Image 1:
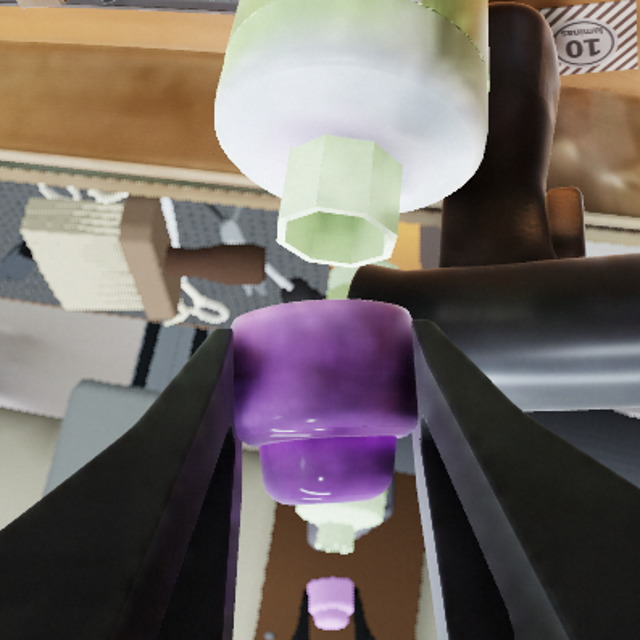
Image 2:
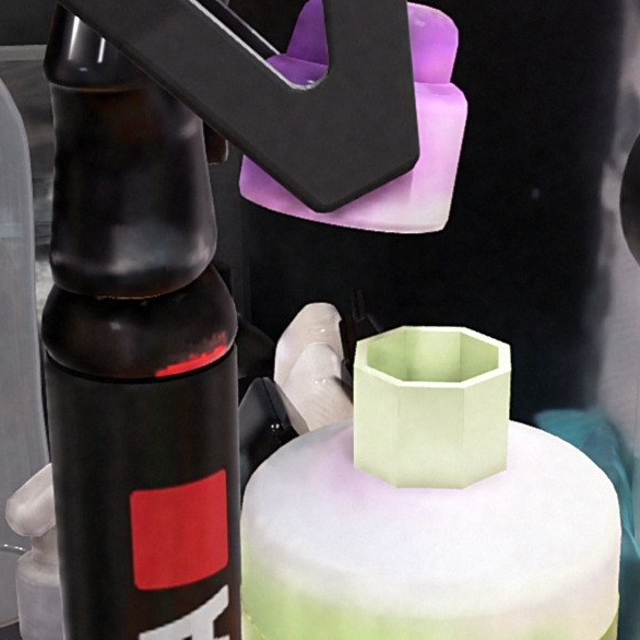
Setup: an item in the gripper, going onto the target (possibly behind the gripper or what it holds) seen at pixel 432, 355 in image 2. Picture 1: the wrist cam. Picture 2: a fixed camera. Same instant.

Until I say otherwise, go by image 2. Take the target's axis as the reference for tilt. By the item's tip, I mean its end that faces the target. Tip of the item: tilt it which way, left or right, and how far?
9.6° to the right
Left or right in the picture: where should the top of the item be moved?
Left
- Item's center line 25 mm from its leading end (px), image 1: [330, 484]
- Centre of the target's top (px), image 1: [335, 239]
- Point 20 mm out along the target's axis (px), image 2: [434, 214]
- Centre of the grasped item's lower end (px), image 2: [341, 211]
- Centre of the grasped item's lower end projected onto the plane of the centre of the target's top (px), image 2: [342, 356]
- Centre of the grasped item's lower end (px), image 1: [320, 319]
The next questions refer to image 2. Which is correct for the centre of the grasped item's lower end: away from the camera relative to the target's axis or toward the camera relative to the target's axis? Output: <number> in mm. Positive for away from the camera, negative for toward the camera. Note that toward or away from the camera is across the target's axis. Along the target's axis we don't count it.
-1
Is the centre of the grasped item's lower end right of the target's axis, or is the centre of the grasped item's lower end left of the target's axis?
Left
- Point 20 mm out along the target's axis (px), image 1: [321, 344]
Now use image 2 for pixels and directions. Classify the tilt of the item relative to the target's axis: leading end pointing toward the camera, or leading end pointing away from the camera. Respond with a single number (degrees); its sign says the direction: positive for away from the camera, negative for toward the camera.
-11.1
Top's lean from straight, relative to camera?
11.1° away from the camera.
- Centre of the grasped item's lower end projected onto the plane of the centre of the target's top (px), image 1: [336, 204]
